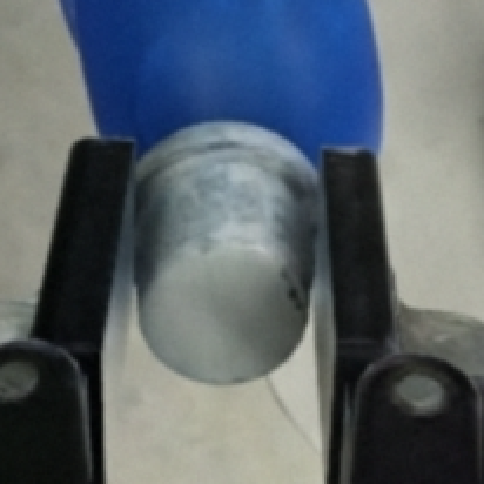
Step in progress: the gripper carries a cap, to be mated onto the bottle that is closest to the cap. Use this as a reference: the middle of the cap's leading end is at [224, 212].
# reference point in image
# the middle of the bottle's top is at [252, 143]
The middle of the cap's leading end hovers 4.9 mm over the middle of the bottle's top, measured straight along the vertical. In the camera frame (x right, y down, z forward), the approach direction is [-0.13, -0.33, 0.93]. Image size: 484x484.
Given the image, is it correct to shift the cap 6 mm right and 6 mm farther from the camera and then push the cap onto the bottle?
No. That move goes the wrong way. Swing the cap's back end 6° right and 4° closer to the camera, pivoting on its leading end. Shift the cap 6 mm right and 6 mm closer to the camera. Then push it straight on.
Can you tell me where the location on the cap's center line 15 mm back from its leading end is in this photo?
[223, 273]
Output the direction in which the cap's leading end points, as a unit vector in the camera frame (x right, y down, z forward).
[-0.04, -0.42, 0.91]
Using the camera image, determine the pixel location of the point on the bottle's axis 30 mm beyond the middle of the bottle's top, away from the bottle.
[281, 239]
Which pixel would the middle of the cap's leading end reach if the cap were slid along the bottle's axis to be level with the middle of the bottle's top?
[220, 197]
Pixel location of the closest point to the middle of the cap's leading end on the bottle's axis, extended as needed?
[256, 157]
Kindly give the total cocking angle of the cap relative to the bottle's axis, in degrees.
8
